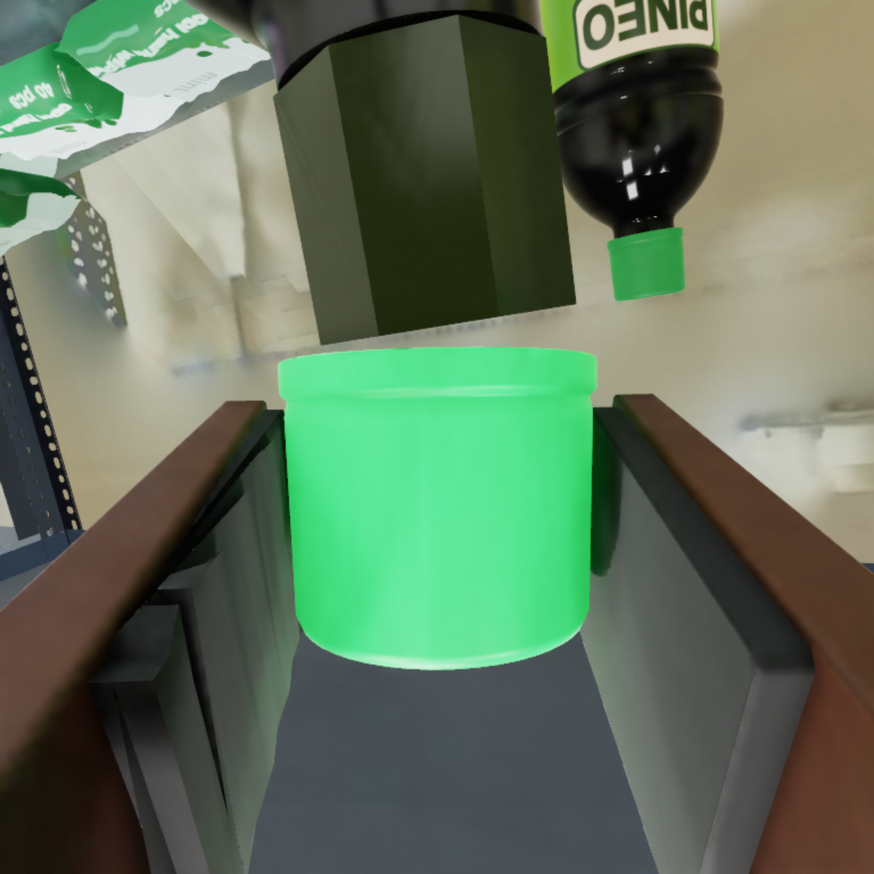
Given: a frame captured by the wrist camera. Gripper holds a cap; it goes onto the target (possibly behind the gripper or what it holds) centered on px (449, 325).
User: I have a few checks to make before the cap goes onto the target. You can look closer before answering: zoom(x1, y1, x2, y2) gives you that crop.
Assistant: zoom(270, 130, 800, 660)
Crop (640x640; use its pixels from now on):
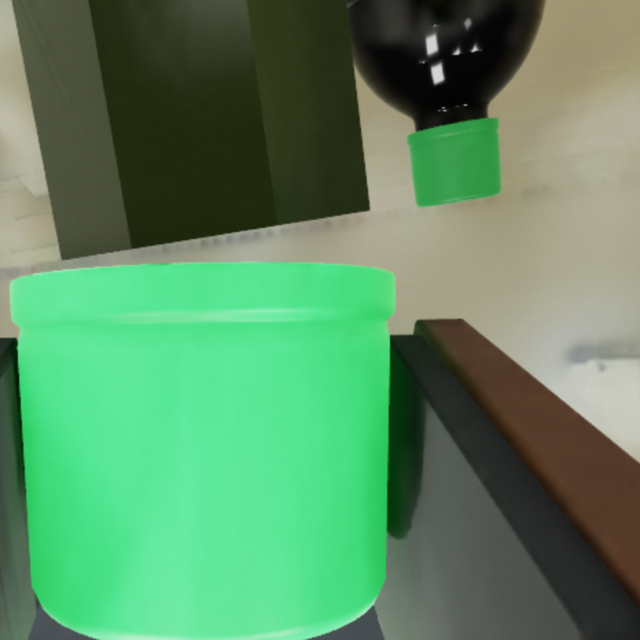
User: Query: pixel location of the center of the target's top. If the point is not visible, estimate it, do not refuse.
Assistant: (216, 236)
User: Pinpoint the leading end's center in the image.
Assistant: (202, 280)
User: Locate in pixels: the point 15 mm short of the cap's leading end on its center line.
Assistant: (206, 463)
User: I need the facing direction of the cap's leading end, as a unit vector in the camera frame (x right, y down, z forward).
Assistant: [-0.02, -1.00, -0.05]
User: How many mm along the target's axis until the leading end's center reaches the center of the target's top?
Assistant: 3.2 mm
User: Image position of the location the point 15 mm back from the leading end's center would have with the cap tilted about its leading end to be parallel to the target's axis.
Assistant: (230, 455)
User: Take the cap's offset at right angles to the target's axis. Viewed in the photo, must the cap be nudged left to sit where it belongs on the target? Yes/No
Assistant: No
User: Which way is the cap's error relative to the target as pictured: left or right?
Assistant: Left
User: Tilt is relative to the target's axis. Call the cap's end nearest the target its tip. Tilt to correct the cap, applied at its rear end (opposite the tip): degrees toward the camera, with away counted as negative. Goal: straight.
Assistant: -8°
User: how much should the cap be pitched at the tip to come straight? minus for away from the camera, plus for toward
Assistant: +8°
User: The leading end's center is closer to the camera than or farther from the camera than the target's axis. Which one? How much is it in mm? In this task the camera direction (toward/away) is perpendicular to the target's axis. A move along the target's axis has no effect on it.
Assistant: Unclear from this view: probably between 24.0 mm closer and 4.0 mm farther. I'd look again from closer, or from another side.
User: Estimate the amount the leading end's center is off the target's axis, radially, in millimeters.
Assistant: 1.7
